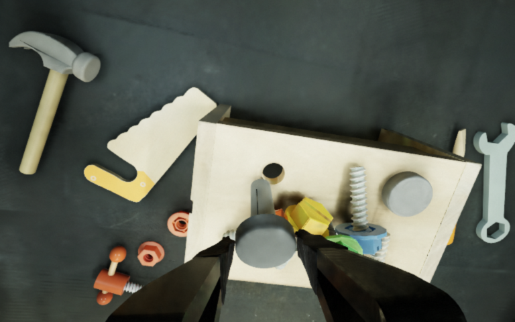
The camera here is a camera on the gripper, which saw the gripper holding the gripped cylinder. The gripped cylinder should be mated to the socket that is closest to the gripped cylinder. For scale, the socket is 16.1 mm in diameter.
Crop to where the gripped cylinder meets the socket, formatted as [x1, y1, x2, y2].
[200, 150, 320, 270]
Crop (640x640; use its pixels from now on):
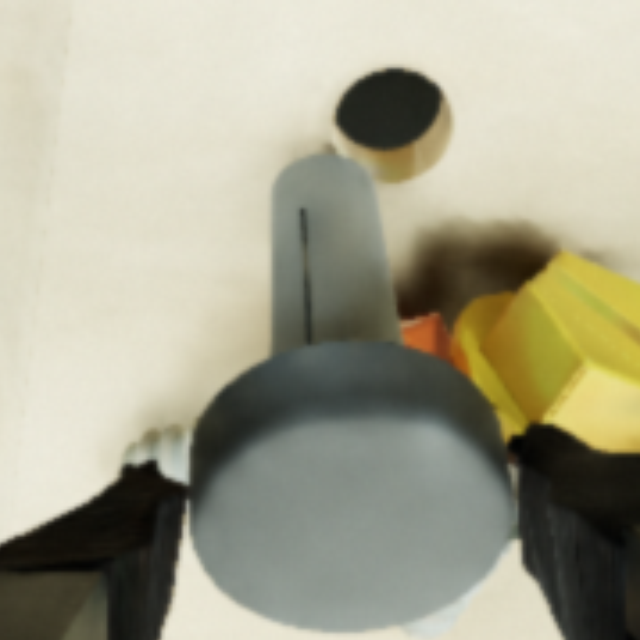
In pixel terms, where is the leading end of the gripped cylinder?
[323, 195]
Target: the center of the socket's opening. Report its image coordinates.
[393, 126]
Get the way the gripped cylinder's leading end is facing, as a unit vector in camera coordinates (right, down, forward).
[-0.04, -0.52, 0.86]
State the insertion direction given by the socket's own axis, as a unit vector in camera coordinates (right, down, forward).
[-0.04, -0.31, 0.95]
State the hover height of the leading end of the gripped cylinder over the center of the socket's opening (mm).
4.8
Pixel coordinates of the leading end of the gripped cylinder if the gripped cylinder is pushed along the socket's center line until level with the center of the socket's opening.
[321, 181]
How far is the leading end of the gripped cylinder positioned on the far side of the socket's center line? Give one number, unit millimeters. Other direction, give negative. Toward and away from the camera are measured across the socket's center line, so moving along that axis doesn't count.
5.8
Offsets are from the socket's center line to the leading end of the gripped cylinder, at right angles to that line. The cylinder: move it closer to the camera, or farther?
Closer
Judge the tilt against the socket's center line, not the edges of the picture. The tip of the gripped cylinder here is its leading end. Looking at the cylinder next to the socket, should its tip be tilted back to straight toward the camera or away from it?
Its tip should be tilted back away from the camera.
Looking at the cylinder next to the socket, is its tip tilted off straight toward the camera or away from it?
Its tip is tilted off toward the camera.
